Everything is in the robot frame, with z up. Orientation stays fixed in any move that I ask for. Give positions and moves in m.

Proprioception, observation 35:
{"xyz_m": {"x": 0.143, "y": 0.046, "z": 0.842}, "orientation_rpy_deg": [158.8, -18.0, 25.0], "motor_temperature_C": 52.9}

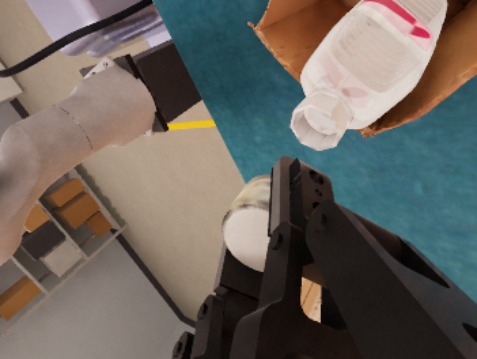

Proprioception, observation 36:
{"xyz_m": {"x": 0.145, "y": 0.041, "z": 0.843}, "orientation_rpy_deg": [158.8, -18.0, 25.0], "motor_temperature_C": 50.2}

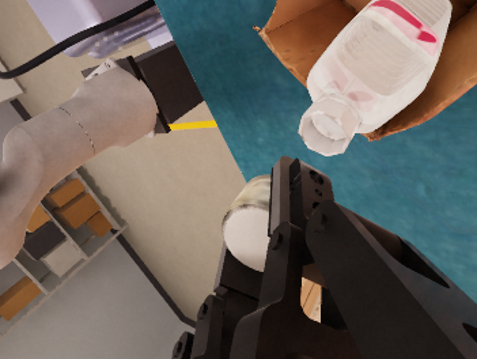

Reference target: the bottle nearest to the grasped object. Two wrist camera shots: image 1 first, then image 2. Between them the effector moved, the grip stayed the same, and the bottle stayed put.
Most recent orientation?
[158.8, -18.0, 25.0]
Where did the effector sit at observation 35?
{"x": 0.143, "y": 0.046, "z": 0.842}
